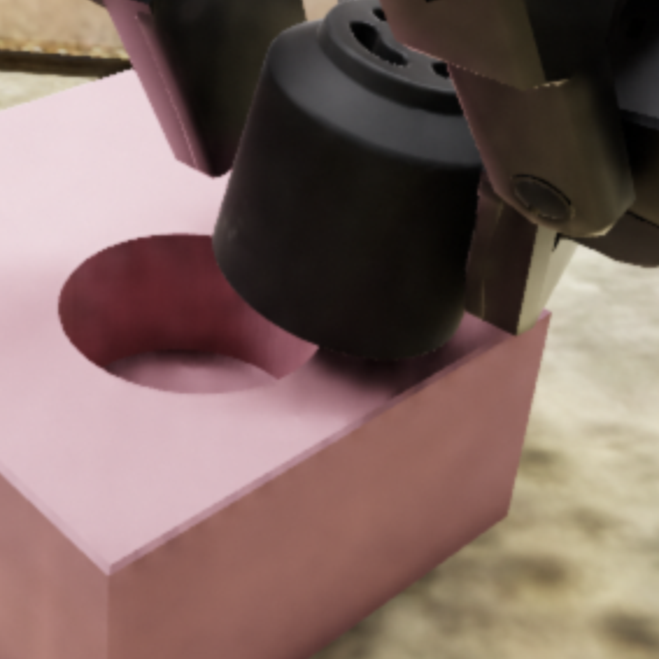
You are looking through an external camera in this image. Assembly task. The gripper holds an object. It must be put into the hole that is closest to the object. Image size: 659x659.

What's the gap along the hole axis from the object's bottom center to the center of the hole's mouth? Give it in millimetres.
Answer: 4.7 mm
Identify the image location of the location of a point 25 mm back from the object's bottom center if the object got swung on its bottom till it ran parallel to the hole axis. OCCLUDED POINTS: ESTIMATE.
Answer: (359, 82)
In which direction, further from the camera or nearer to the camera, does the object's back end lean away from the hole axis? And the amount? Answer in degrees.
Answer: Nearer, 1°
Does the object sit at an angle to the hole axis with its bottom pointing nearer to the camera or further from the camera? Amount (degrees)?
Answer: Further, 1°
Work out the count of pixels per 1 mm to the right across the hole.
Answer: 8.4
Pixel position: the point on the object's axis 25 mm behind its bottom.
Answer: (403, 92)
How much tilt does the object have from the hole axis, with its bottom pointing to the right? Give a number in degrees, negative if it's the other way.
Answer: -11
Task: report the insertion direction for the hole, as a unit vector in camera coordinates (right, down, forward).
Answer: [-0.06, 0.85, 0.52]
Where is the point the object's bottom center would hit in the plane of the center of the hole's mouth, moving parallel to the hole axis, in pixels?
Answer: (333, 304)
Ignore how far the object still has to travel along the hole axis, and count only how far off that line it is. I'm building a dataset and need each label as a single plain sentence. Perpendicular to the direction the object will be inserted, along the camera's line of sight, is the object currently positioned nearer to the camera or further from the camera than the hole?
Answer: It is positioned further from the camera.
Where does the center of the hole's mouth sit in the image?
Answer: (193, 306)
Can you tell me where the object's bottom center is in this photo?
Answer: (337, 272)
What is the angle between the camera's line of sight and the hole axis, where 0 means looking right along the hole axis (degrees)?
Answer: 54°
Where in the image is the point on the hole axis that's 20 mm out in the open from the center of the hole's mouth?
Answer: (200, 160)
